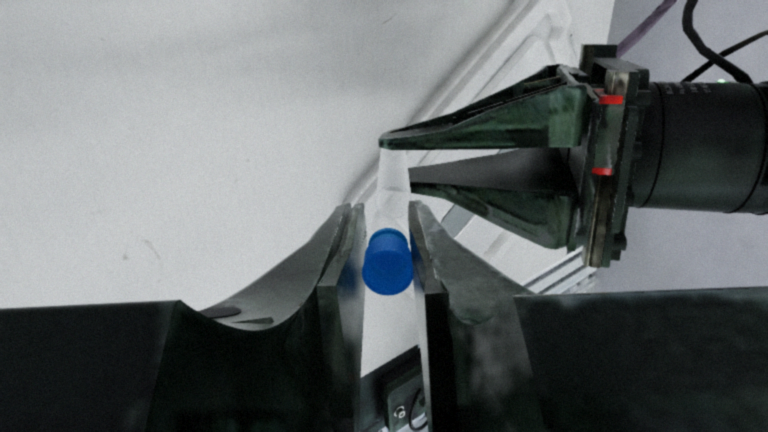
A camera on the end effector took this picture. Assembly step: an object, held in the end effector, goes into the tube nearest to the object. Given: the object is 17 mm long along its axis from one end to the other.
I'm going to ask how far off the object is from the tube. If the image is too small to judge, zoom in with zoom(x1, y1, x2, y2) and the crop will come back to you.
zoom(300, 150, 460, 310)
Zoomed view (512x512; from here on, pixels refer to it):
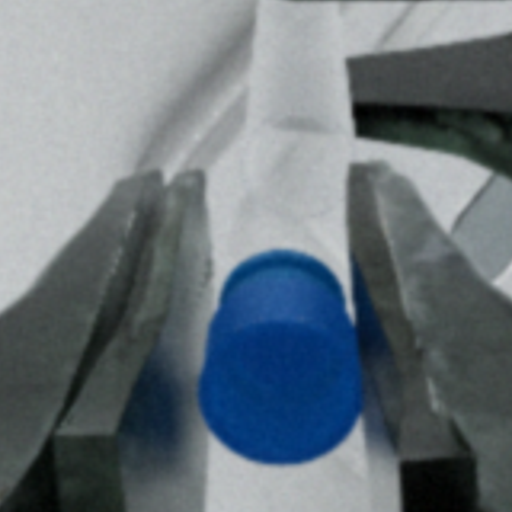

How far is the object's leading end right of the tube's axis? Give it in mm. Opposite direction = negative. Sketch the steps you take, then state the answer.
Leading end at (282, 299), tube at (299, 166)
Gap along the axis ≈ 28.7 mm
Pushed straight in, it lands at (284, 184)
Its miss has a component of 15.9 px left
Scale that way ≈ 9.67 px/mm
Offset = 15.9 / 9.67 = 1.6 mm
So: -1.6

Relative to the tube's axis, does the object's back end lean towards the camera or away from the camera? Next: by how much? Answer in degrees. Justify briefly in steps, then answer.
If it were straight, the object would be seen about 25° from end-on
It's seen about 26° from end-on
Its back end leans 26 - 25 = 1° away from the camera, so its leading end points towards the camera
So: 1° away

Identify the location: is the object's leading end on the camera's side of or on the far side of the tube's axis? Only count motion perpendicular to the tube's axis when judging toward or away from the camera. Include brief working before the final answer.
Leading end at (282, 299), tube at (299, 166)
Gap along the axis ≈ 28.7 mm
Pushed straight in, it lands at (284, 184)
Its miss has a component of 18.2 px away from the camera
Scale that way ≈ 9.09 px/mm
Offset = 18.2 / 9.09 = 2.0 mm
So: Far side

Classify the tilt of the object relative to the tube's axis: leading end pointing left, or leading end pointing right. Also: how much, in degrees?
0°
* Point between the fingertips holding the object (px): (269, 113)
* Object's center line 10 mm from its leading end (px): (281, 354)
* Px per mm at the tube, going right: 9.7
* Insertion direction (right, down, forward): [0.01, -0.36, 0.93]
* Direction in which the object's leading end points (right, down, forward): [0.01, -0.39, 0.92]
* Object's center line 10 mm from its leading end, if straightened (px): (281, 351)
